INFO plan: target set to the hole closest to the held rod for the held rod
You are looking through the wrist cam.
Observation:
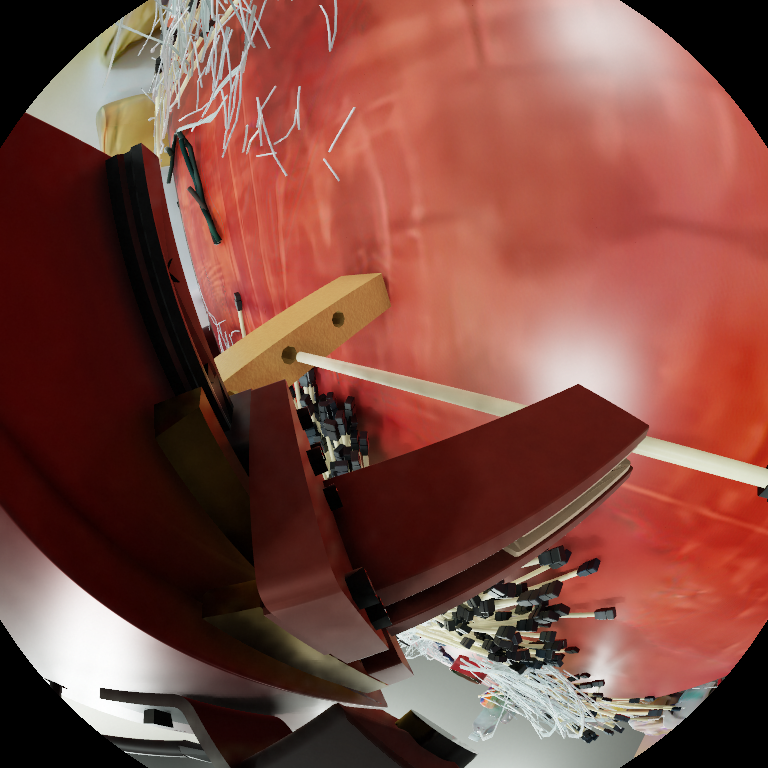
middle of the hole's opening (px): (289, 355)
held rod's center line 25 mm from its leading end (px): (334, 365)
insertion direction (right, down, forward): [-0.76, -0.18, 0.63]
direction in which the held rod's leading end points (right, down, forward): [-0.75, -0.20, 0.63]
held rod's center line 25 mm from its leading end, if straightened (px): (334, 364)
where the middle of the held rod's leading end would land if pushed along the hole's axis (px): (292, 355)
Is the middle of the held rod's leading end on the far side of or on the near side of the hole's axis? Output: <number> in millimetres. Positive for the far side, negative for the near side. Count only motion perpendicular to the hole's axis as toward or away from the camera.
1.5
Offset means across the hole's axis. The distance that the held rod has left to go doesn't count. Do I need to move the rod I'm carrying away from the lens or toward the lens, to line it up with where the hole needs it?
I need to move it toward the lens.
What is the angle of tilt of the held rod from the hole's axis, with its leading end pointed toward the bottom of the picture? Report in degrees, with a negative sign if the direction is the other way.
-1
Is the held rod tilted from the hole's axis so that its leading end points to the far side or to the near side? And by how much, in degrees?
0 deg
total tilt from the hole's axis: 1 deg
